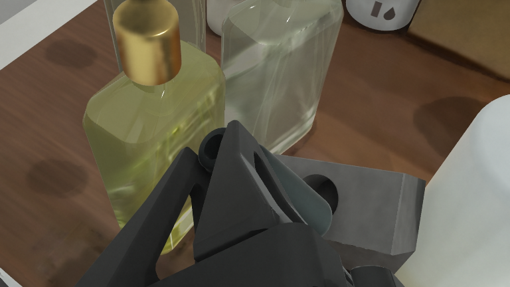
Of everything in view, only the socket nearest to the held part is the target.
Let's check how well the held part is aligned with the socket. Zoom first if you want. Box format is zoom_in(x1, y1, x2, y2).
zoom_in(250, 117, 420, 287)
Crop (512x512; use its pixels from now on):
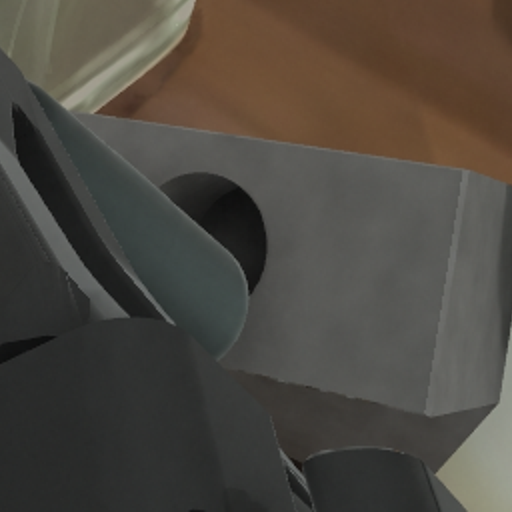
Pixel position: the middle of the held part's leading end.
(185, 310)
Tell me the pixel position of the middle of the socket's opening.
(198, 246)
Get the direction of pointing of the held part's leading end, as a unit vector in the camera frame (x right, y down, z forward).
[0.52, 0.45, 0.73]
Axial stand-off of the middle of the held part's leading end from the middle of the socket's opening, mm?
13.3 mm
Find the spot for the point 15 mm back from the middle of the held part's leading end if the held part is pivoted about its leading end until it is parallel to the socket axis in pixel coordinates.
(145, 309)
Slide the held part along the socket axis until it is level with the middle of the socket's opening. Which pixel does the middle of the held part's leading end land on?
(216, 310)
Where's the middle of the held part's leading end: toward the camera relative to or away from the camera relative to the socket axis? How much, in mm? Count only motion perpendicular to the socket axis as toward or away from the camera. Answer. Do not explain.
Toward, 4.0 mm
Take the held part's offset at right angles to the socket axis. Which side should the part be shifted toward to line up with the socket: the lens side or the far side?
the far side
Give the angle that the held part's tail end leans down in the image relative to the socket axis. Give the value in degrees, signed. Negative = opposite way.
-19
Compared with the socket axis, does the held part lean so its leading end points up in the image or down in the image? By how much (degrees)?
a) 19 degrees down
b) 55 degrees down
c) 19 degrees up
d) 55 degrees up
a
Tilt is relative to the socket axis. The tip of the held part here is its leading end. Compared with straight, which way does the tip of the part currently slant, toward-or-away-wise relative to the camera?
Toward the camera
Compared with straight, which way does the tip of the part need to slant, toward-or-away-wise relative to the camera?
Away from the camera
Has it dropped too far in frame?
Yes
